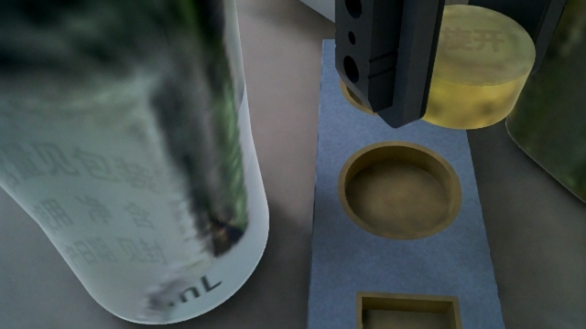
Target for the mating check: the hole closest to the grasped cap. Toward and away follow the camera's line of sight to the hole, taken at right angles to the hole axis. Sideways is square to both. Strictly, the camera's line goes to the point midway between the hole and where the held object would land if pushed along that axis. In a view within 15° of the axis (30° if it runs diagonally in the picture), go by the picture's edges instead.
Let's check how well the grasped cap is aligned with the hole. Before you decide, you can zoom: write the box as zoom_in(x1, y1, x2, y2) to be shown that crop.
zoom_in(270, 10, 540, 280)
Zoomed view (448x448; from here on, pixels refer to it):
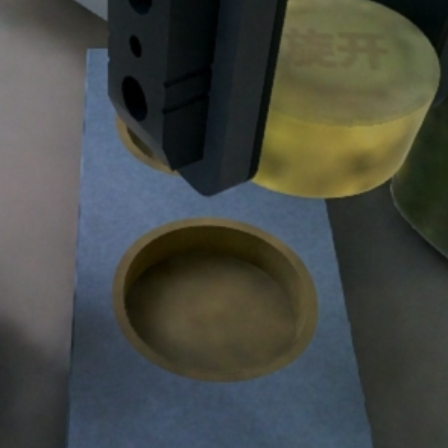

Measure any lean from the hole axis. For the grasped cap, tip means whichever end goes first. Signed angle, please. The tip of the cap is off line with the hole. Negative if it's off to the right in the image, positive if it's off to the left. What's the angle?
2°

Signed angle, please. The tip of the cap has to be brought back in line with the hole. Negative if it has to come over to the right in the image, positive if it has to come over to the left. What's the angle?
-2°

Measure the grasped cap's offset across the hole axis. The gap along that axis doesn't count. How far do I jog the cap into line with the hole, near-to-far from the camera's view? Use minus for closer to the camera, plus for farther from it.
-9 mm

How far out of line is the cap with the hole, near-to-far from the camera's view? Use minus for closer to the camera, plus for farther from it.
+9 mm
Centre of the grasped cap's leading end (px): (303, 128)
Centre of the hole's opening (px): (213, 294)
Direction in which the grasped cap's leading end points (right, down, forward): [0.01, 0.59, 0.81]
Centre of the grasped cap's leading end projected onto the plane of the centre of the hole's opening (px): (262, 268)
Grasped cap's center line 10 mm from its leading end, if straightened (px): (319, 76)
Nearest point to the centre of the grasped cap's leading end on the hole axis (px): (244, 157)
